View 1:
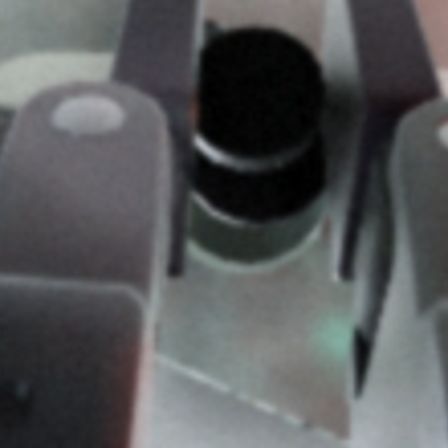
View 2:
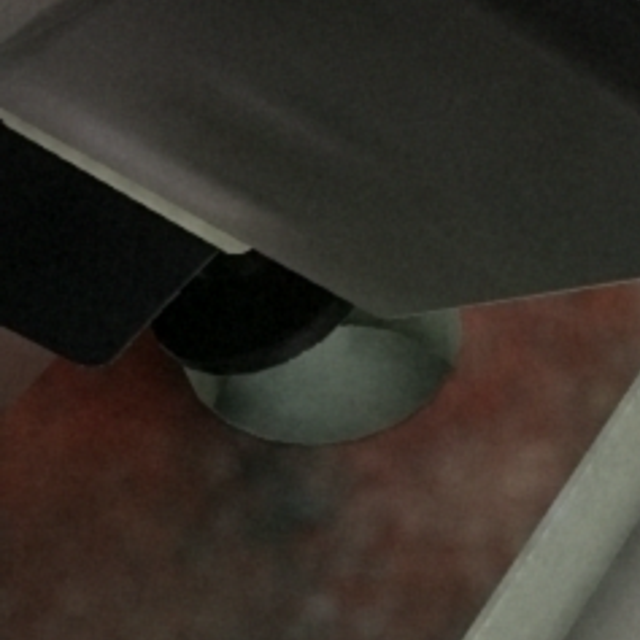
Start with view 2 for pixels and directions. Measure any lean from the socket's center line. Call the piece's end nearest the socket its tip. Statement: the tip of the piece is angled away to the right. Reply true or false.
true

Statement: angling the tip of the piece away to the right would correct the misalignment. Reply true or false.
false

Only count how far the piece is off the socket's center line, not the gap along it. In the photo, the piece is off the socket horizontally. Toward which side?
The left side

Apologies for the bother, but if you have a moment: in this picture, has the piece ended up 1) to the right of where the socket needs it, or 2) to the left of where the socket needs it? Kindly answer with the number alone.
2

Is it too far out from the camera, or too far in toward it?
Too far out from the camera, 3 mm.

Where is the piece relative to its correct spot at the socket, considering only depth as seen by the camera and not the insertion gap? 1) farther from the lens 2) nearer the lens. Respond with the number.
1

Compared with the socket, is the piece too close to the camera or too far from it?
Too far
